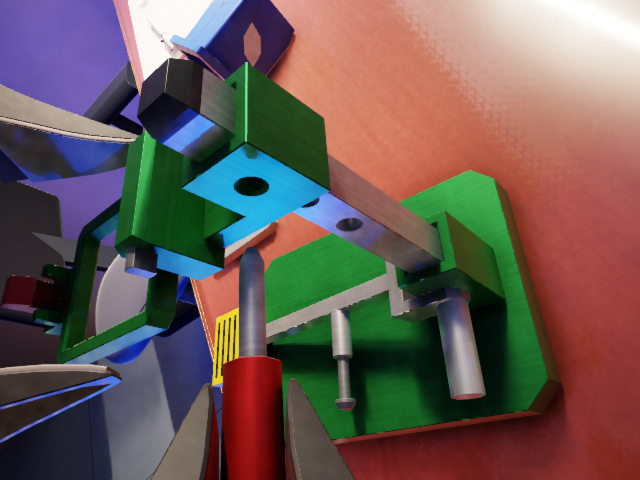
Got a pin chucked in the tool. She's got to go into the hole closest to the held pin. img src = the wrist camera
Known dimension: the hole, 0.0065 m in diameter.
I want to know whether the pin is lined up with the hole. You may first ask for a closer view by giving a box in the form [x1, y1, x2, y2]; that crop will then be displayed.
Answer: [100, 130, 410, 440]
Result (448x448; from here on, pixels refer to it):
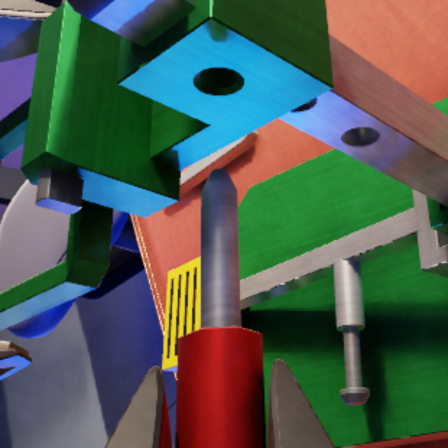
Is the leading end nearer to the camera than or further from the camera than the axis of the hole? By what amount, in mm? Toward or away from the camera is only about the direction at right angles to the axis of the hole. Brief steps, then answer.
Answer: Leading end at (219, 171), hole at (218, 80)
Gap along the axis ≈ 13.3 mm
Pushed straight in, it lands at (218, 104)
Its miss has a component of 23.8 px further from the camera
Scale that way ≈ 3.17 px/mm
Offset = 23.8 / 3.17 = 7.5 mm
=> further, 7.5 mm
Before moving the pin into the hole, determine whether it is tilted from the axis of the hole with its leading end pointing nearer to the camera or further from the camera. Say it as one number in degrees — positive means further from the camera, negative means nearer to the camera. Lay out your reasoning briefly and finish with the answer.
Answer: Leading end at (219, 171)
30 mm back along its center line: (220, 346)
If it were straight, that would be at (220, 351)
The difference has a component of 3.8 px nearer to the camera
At about 1.55 px/mm, that's 3.8 / 1.55 = 2.5 mm
Its rear end leans asin(2.5 / 30) = 5° that way, so its leading end points further from the camera
=> 5
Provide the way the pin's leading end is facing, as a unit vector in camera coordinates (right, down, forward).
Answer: [-0.08, -0.84, 0.53]
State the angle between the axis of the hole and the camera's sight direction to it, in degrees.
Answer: 56°
